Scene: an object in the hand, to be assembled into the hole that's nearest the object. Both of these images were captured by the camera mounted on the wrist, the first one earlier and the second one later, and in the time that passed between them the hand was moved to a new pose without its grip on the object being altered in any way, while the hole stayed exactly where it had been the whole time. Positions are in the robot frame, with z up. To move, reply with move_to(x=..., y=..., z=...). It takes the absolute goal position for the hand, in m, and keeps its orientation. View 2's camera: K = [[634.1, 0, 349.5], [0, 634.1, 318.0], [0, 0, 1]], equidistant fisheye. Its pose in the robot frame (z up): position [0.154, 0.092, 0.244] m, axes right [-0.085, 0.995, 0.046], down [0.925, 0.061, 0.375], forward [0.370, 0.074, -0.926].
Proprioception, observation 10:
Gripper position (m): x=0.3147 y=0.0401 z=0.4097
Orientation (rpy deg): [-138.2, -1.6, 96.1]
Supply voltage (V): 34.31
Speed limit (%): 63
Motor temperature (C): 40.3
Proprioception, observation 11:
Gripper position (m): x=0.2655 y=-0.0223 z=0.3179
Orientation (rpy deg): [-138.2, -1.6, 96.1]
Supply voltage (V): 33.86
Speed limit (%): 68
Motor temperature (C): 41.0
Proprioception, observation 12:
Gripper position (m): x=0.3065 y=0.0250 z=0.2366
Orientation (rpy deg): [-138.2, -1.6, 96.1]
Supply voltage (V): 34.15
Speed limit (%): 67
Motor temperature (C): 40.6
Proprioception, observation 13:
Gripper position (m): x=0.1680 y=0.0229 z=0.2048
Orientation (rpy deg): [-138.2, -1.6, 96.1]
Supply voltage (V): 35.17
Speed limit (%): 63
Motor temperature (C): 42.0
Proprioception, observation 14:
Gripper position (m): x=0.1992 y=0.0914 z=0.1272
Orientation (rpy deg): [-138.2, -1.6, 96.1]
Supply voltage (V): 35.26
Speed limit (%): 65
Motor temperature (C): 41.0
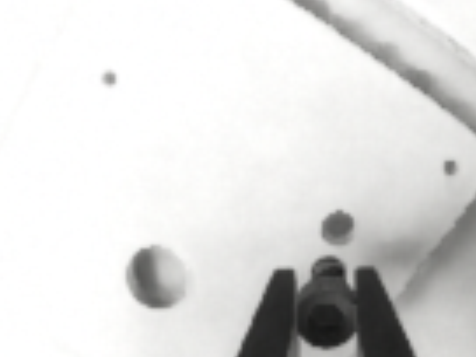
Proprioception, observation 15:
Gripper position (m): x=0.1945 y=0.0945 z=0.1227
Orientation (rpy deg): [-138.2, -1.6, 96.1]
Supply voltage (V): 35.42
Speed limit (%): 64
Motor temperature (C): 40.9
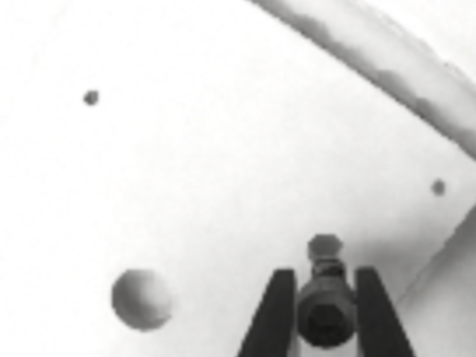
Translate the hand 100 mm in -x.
move_to(x=0.0945, y=0.0945, z=0.1227)

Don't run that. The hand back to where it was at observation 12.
move_to(x=0.3065, y=0.0250, z=0.2366)

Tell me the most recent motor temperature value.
40.9 C

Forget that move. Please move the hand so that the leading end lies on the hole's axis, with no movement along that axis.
move_to(x=0.1920, y=0.0938, z=0.1227)
